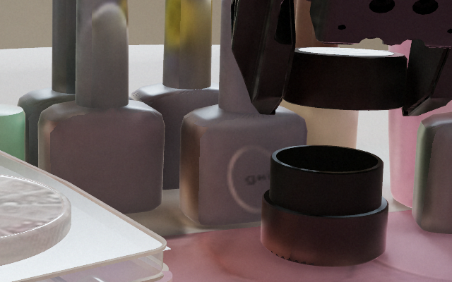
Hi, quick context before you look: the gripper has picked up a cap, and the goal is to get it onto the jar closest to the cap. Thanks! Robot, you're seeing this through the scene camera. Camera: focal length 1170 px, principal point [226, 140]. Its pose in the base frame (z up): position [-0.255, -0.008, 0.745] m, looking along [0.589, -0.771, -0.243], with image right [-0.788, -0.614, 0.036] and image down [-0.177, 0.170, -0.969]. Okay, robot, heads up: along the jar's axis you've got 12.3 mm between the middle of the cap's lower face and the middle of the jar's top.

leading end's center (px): [343, 102]
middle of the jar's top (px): [327, 158]
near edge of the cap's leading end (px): [343, 110]
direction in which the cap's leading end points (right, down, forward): [-0.04, 0.99, 0.15]
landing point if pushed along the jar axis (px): [341, 142]

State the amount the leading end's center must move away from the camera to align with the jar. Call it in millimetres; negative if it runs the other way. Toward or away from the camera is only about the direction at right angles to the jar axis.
-21

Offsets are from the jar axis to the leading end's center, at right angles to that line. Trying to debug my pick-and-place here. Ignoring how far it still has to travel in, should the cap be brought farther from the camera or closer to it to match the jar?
Closer

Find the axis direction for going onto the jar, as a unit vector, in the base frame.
[0.00, 0.00, -1.00]

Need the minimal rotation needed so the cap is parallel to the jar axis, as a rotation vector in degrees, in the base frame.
[-4, -3, 0]

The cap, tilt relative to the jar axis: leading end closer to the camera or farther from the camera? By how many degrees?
closer, 5°

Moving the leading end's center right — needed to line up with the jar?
no

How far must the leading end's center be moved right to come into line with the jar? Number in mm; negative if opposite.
-4
